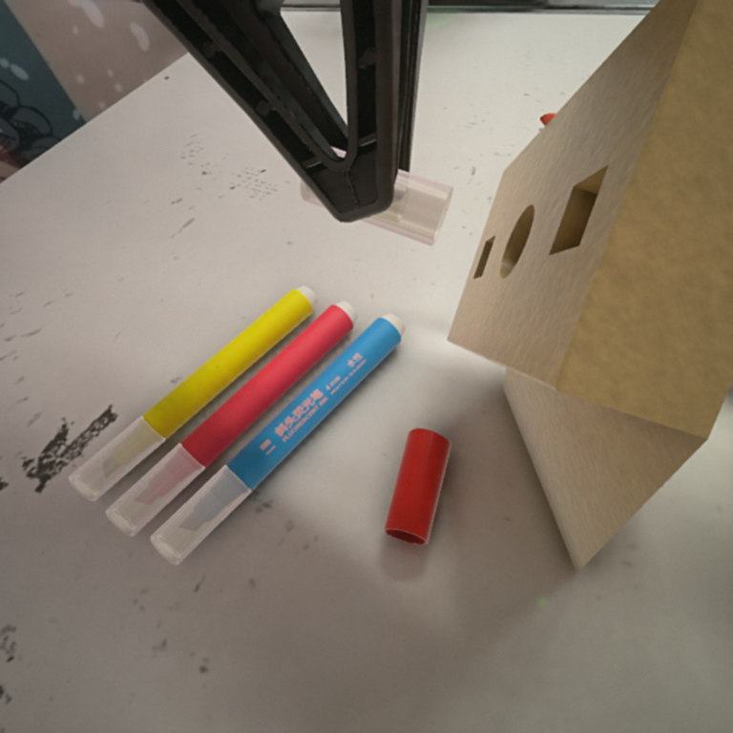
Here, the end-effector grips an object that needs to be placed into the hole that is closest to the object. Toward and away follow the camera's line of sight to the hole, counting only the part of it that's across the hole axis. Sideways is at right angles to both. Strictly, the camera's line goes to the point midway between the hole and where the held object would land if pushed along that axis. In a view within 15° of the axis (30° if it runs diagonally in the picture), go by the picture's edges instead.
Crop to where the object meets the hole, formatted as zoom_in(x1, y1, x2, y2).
zoom_in(380, 160, 580, 360)
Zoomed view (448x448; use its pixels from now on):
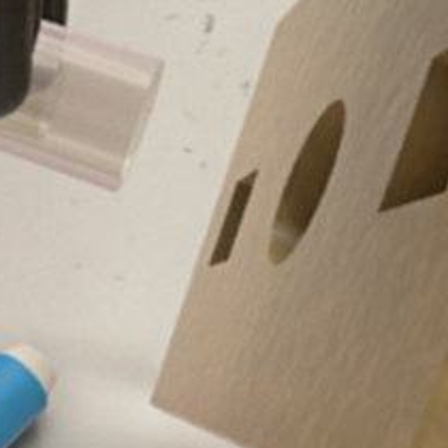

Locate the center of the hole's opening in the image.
[304, 184]

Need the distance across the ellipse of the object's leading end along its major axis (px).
142 px

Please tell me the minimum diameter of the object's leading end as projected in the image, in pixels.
11 px

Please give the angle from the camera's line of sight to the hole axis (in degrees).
77°

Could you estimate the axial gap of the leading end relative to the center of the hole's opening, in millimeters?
20.2 mm

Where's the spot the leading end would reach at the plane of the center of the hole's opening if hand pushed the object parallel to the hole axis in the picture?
[309, 182]

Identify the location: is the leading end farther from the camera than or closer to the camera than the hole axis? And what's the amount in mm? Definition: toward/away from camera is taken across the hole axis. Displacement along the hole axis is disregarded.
Closer, 1.6 mm

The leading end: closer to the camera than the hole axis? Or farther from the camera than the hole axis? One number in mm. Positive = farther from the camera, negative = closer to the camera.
-1.6

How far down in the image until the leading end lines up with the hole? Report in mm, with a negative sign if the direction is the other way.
0.4

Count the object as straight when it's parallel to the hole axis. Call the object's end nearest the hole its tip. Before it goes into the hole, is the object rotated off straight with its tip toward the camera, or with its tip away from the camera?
It's rotated with its tip toward the camera.

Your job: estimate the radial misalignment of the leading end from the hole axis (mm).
1.6 mm
